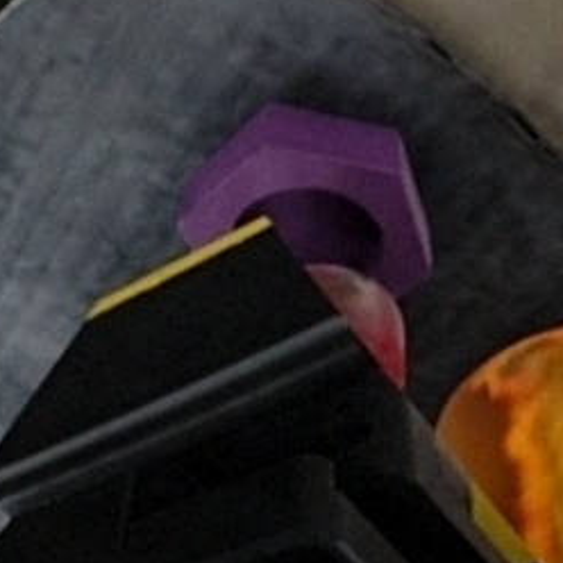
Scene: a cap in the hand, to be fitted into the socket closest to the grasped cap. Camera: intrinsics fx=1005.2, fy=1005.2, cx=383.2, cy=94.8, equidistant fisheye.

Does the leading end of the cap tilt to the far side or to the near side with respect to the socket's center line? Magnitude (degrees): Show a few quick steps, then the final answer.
Leading end at [321, 327]
10 mm back along its center line: [320, 359]
If it were straight, that would be at [320, 363]
The difference has a component of 3.7 px to the near side
At about 3.59 px/mm, that's 3.7 / 3.59 = 1.0 mm
Its back end leans asin(1.0 / 10) = 6° that way, so its leading end points to the far side
=> 6 deg to the far side
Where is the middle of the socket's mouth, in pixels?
[306, 250]
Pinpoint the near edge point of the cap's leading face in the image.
[324, 260]
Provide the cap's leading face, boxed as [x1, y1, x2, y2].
[240, 261, 402, 387]
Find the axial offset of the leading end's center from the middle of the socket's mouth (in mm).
24.7
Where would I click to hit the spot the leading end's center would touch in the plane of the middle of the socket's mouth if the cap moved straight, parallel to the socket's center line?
[323, 249]
